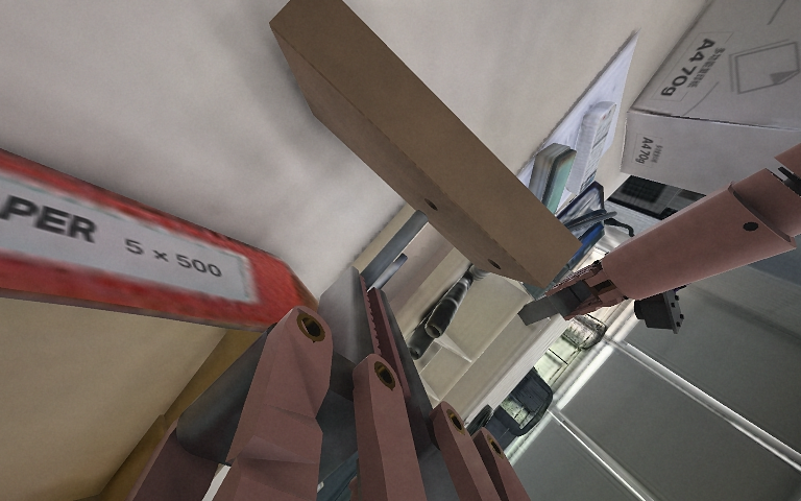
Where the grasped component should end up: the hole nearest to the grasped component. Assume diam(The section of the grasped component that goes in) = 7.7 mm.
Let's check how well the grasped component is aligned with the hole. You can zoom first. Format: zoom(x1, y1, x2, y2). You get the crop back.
zoom(360, 180, 470, 290)
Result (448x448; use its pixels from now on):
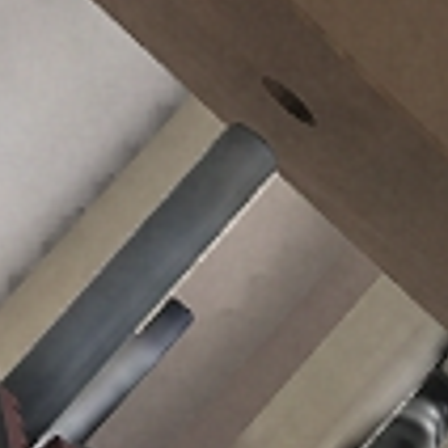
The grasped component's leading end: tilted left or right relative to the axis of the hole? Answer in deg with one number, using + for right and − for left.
0
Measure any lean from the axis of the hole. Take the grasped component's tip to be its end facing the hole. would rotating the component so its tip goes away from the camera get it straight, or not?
no
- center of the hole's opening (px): (288, 101)
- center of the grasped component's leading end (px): (257, 142)
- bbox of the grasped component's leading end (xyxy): [232, 118, 282, 164]
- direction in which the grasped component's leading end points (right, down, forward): [0.66, -0.75, 0.11]
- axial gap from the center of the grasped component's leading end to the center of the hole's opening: 6.2 mm
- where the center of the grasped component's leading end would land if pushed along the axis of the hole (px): (291, 103)
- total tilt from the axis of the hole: 5°
